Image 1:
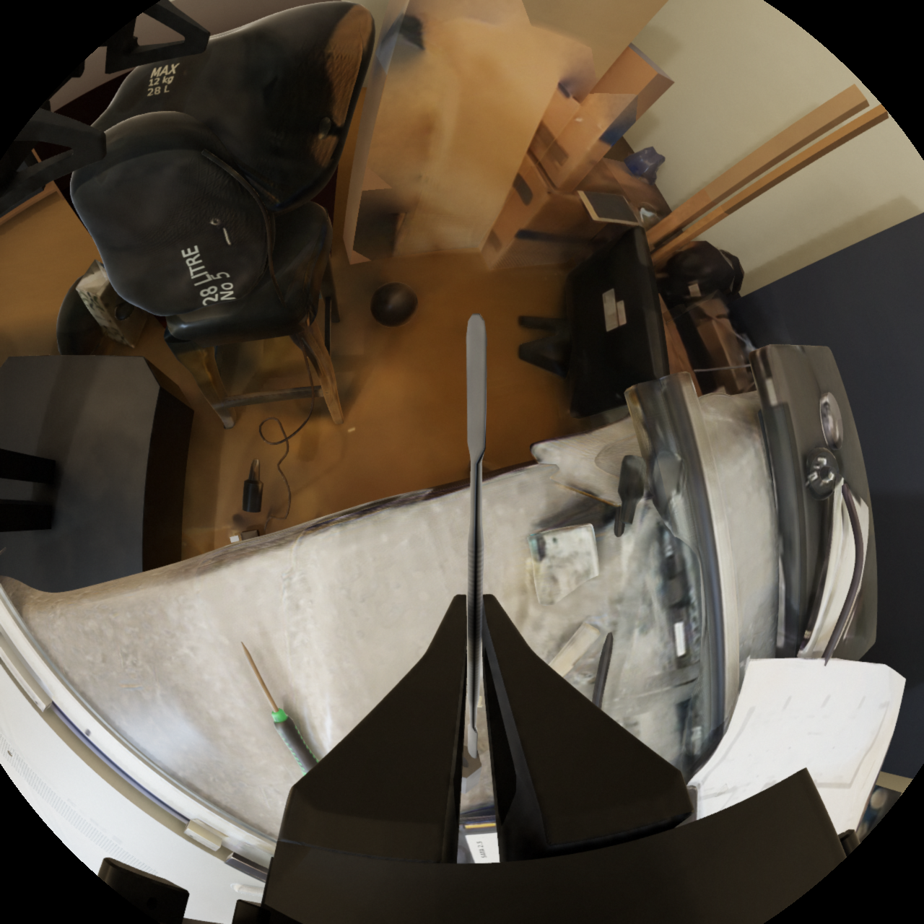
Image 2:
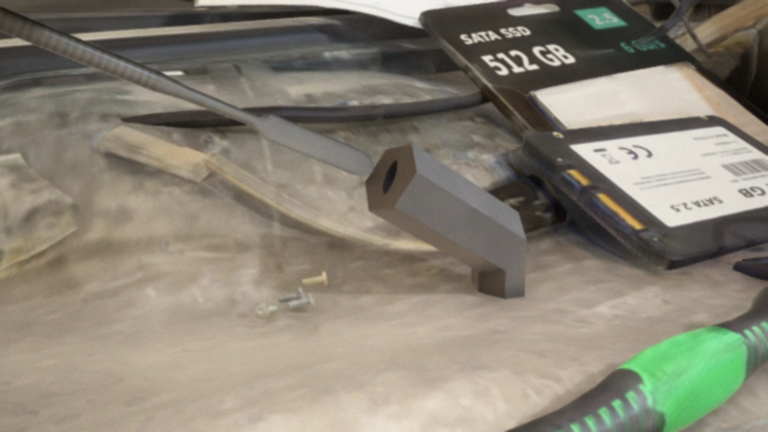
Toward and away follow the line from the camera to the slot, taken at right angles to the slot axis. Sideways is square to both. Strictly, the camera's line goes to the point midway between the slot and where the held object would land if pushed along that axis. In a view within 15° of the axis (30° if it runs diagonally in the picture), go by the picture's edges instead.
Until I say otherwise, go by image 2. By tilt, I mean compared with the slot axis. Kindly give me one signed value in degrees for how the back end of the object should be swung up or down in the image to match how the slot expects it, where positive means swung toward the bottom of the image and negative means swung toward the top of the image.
-7.7°
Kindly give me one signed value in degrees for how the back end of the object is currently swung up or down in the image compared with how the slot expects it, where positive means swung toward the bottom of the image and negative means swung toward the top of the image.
+7.7°
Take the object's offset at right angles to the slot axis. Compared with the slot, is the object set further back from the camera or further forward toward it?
Further back
